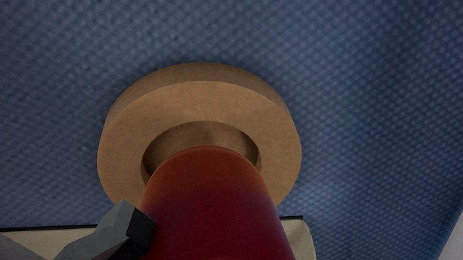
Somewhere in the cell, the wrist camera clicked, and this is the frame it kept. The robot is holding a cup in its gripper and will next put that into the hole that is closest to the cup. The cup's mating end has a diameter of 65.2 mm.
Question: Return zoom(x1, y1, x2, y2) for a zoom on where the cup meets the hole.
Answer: zoom(90, 10, 340, 260)
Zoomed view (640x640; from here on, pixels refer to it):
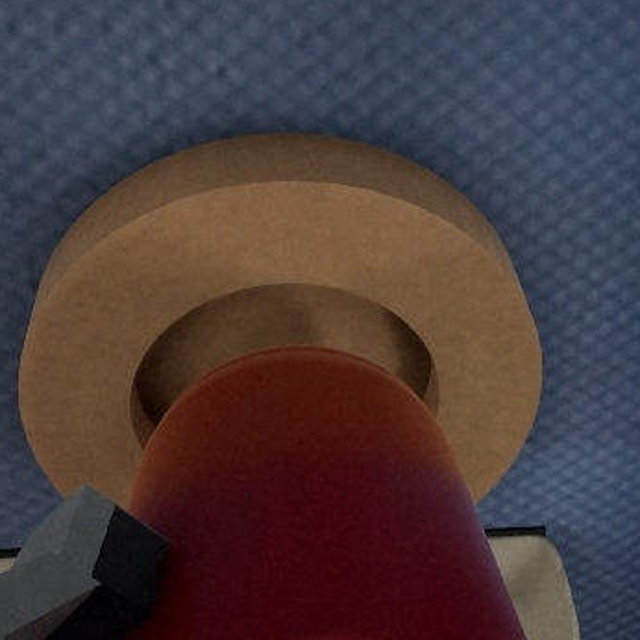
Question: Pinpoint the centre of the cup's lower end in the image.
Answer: (296, 475)
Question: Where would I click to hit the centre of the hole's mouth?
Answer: (287, 409)
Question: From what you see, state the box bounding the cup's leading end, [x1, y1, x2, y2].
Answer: [149, 341, 440, 595]
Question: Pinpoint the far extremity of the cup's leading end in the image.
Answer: (304, 595)
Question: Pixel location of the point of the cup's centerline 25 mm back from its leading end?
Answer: (301, 543)
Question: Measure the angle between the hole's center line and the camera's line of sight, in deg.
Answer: 42
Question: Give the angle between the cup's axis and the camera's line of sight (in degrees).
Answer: 31
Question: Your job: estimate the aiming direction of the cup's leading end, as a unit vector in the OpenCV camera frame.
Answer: [-0.09, -0.37, 0.93]
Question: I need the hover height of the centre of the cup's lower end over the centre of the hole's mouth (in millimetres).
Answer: 20.8
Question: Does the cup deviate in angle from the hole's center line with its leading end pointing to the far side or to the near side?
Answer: far side
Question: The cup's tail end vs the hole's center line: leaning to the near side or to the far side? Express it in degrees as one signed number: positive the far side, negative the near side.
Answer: -15
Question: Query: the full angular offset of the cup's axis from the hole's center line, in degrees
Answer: 15
